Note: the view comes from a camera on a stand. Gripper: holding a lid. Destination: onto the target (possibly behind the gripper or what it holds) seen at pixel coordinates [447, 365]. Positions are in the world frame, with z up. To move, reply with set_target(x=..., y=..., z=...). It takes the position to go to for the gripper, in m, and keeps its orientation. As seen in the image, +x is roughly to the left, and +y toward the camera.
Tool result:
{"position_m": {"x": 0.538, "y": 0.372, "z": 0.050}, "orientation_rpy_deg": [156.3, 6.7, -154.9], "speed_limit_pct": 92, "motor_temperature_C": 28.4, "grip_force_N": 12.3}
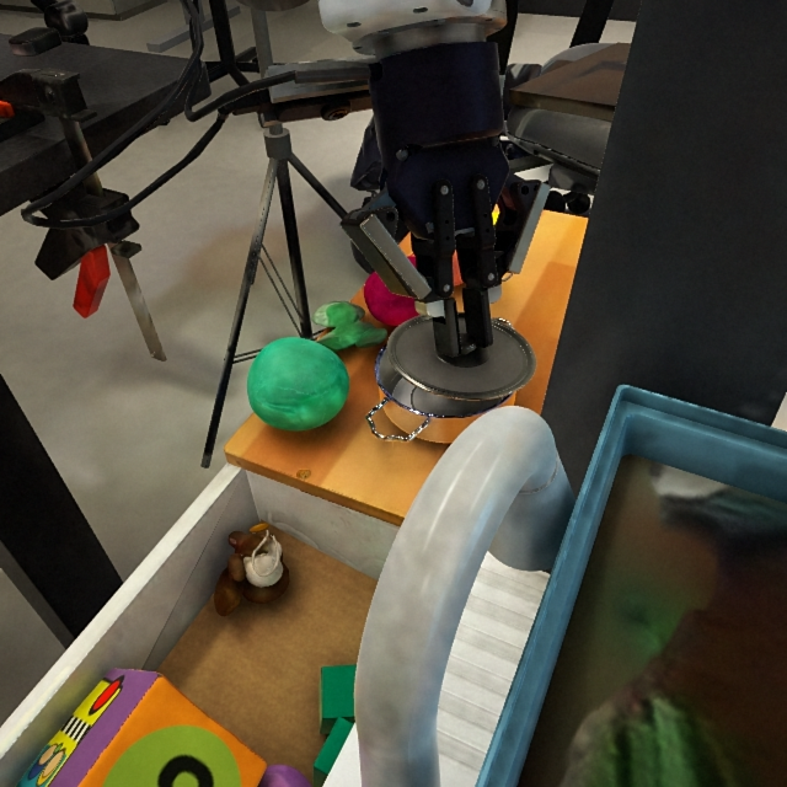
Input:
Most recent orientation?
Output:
[156.3, 6.7, -154.9]

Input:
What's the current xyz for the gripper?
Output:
{"x": 0.538, "y": 0.372, "z": 0.050}
